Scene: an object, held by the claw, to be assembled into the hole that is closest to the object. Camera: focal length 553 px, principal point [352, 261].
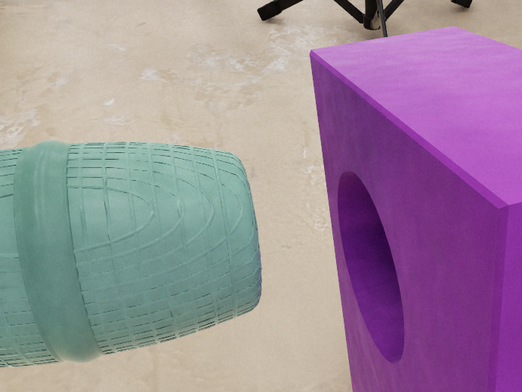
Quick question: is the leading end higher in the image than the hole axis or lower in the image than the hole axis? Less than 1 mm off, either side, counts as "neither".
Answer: higher

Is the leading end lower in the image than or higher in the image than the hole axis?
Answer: higher

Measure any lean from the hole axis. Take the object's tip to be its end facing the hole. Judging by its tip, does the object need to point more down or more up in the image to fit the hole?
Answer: up

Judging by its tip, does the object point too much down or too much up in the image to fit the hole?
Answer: down

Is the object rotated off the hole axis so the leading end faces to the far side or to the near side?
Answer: far side

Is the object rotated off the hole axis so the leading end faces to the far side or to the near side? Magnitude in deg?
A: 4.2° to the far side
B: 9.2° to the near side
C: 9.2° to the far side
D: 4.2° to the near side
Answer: A

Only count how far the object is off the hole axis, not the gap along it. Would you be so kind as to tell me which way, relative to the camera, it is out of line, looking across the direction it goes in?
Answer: Toward the camera

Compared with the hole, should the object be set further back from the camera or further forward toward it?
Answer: Further back
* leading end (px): [252, 230]
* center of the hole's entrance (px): [367, 267]
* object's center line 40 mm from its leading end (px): [60, 254]
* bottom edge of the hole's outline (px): [390, 362]
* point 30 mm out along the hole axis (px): [244, 298]
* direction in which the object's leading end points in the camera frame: [0.95, -0.14, 0.28]

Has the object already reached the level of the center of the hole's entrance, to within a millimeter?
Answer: no
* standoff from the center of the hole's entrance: 24.6 mm
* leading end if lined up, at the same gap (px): [267, 292]
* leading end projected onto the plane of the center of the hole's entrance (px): [354, 207]
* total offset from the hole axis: 14.9 mm
